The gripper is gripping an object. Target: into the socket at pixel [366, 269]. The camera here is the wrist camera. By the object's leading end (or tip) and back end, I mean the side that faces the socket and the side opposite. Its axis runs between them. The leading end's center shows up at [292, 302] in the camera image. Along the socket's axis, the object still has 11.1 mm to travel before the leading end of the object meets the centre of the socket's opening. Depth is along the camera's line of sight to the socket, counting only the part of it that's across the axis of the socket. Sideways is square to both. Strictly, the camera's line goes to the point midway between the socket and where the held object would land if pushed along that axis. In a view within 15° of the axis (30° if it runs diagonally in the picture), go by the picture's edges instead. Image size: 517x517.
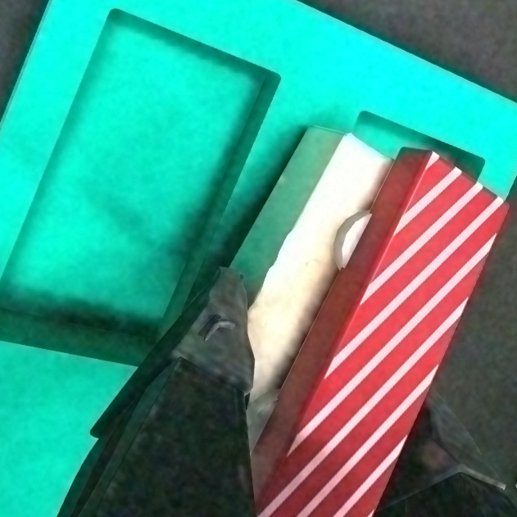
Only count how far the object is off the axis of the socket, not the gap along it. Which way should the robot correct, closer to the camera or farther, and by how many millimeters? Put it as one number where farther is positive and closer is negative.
+12 mm

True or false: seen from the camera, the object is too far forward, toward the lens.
True

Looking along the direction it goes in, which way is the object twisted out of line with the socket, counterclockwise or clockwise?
It's twisted 11° clockwise out of line.

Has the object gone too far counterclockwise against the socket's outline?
No

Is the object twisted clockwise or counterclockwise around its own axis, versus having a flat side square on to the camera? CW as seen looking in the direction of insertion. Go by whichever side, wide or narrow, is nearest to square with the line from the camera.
counterclockwise

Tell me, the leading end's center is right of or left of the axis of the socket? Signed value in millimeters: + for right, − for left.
-18

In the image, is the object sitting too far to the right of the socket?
No

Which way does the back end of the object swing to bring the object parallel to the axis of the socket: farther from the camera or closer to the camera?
farther

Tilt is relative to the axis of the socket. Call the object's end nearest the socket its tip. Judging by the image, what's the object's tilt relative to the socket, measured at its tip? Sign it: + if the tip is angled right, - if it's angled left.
-12°

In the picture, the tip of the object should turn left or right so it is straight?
right
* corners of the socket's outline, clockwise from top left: [361, 108], [486, 159], [371, 413], [238, 387]
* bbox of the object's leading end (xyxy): [139, 126, 392, 481]
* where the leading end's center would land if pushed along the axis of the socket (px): [279, 279]
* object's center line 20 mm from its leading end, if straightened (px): [319, 356]
